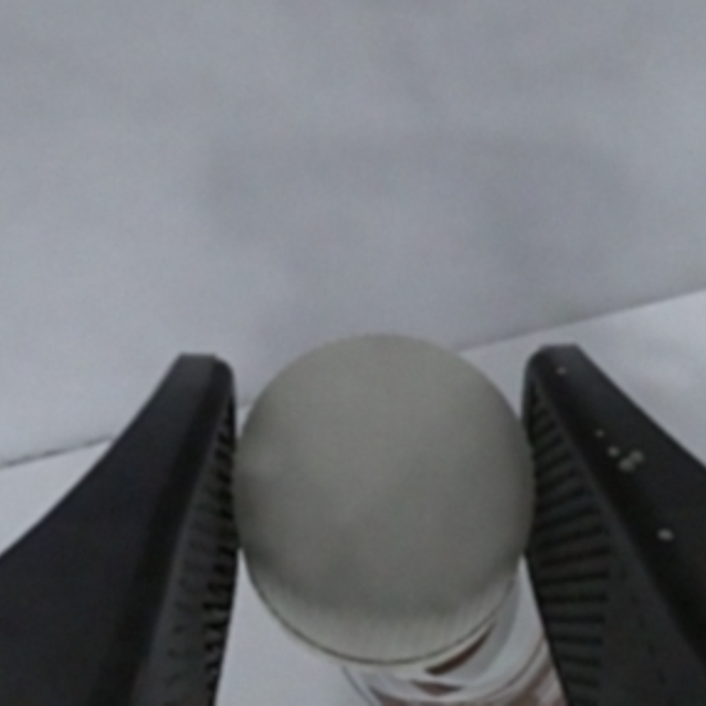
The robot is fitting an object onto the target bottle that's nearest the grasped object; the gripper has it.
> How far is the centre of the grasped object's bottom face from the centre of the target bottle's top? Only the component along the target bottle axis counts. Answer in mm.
9.5 mm
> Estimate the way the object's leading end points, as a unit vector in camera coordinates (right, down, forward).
[0.02, 0.67, 0.74]
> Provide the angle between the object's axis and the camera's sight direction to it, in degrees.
21.5 degrees
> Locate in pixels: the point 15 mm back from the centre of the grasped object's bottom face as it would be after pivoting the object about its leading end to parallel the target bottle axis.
(330, 499)
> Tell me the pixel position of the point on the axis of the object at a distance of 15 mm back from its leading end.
(383, 463)
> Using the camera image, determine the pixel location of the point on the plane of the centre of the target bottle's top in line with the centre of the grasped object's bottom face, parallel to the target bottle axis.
(406, 532)
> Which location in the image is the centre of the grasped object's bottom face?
(379, 521)
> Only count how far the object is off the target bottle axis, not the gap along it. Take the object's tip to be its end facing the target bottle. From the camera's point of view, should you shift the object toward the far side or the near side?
The near side
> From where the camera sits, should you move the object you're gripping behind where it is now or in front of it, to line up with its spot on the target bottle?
In front
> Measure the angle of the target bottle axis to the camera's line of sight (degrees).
18.9 degrees
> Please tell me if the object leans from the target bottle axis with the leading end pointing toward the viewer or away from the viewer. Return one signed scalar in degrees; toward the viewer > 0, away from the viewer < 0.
-15.2
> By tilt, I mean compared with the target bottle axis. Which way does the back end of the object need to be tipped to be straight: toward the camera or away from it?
The back end needs to be tipped away from the camera.
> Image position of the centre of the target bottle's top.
(414, 577)
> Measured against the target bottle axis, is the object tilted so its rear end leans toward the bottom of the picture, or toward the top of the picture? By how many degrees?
up, 19.7 degrees
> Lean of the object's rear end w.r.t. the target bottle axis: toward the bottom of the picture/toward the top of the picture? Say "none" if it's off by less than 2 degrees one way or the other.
up
